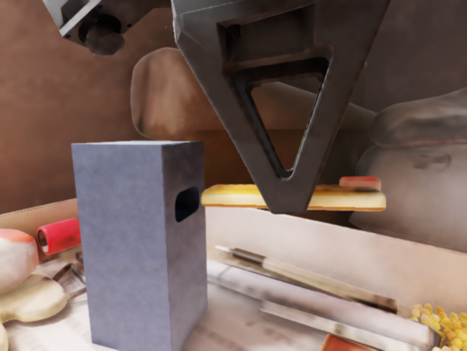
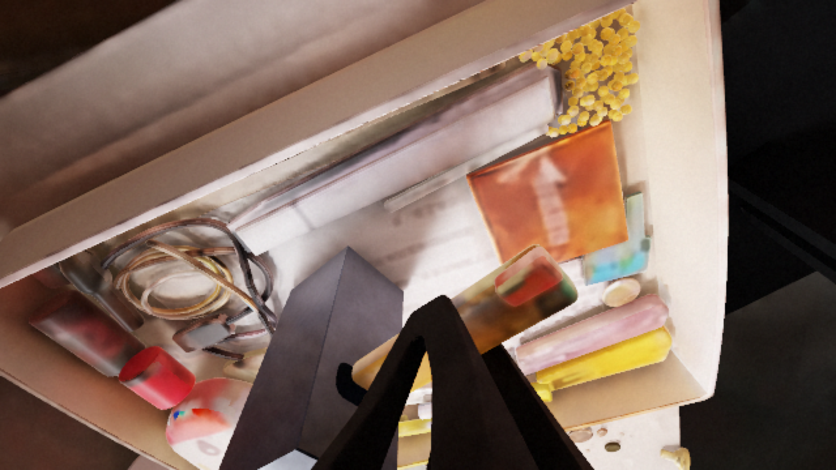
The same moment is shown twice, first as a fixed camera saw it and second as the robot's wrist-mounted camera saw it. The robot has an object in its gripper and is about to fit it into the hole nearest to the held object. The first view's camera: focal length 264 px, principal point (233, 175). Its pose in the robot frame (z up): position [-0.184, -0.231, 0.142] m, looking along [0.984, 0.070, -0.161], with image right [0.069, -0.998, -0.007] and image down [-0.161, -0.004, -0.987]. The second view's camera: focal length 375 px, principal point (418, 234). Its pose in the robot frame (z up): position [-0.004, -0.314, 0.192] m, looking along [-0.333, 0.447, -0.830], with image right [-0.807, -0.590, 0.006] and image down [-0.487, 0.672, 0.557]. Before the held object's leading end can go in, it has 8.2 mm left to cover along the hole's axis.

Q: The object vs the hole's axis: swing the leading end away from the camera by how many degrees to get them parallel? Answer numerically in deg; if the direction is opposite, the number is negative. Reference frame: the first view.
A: 3
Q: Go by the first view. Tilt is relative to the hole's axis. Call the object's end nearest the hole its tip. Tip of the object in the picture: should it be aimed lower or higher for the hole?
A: higher
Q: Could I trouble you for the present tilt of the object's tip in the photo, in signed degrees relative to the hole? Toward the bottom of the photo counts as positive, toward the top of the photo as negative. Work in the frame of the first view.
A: +3°
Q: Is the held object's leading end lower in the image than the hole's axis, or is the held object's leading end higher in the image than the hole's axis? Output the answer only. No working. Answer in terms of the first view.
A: Higher
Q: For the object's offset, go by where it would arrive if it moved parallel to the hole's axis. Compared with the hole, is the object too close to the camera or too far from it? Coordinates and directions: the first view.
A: Too far
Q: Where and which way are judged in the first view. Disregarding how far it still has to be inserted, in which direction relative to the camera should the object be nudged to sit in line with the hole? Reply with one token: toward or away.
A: toward
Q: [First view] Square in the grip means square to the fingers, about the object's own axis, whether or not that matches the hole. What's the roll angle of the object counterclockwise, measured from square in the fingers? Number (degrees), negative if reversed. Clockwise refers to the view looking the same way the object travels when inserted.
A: -2
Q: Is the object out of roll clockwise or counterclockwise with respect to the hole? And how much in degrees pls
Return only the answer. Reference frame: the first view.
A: Clockwise, 2 degrees
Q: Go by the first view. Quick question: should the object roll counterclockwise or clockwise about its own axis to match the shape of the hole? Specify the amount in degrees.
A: Counterclockwise, 2 degrees
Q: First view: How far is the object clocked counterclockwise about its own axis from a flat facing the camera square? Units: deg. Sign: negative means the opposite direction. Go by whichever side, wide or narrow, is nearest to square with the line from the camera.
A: 11
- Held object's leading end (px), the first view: (206, 195)
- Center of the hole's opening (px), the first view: (188, 202)
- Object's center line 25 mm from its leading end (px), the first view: (257, 195)
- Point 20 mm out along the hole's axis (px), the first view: (227, 205)
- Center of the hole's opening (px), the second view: (362, 390)
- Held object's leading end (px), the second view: (370, 385)
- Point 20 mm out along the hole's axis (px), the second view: (402, 368)
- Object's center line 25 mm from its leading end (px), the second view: (421, 355)
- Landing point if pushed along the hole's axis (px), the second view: (354, 394)
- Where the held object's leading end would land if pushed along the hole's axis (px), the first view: (191, 194)
